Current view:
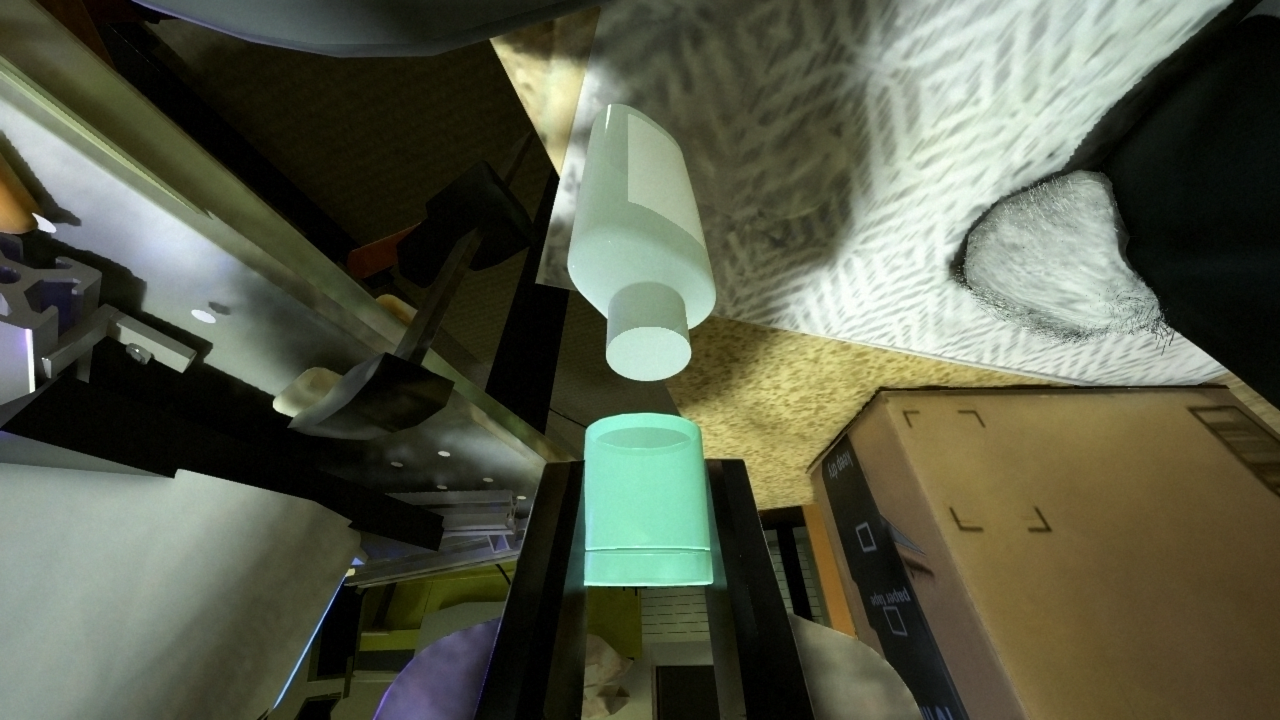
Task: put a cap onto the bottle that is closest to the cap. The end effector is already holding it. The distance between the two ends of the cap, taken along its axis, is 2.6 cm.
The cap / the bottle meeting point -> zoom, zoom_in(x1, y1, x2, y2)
zoom_in(440, 290, 810, 660)
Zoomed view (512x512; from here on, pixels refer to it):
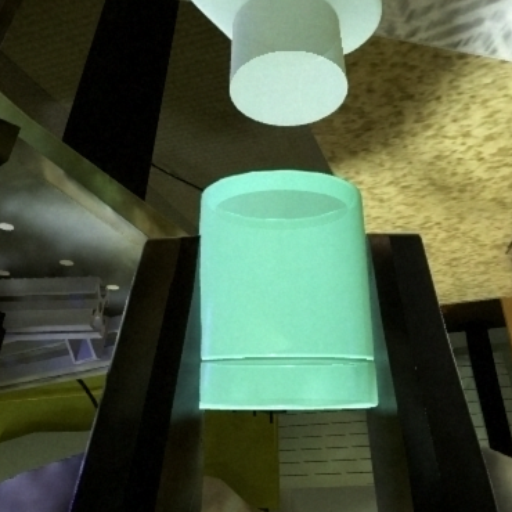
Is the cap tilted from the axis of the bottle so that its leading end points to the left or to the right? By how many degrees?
1° right
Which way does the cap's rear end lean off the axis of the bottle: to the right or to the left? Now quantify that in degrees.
1° left
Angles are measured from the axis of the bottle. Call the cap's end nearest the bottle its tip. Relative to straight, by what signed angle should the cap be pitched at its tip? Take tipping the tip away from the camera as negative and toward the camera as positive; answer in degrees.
-10°
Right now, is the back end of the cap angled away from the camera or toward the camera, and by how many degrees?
Away from the camera, 10 degrees
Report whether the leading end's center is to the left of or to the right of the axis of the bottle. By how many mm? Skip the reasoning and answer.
1.6 mm left
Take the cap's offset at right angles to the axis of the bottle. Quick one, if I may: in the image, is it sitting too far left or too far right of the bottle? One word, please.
left
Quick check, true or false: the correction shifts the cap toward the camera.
True
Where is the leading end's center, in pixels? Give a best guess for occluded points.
[281, 197]
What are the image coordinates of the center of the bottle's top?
[288, 91]
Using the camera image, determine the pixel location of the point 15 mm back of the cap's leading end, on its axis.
[282, 311]
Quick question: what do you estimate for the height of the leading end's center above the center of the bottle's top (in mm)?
14.0
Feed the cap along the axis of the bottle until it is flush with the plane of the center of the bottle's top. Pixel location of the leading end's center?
[279, 118]
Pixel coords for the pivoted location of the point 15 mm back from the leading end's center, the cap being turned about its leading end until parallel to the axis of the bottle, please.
[284, 306]
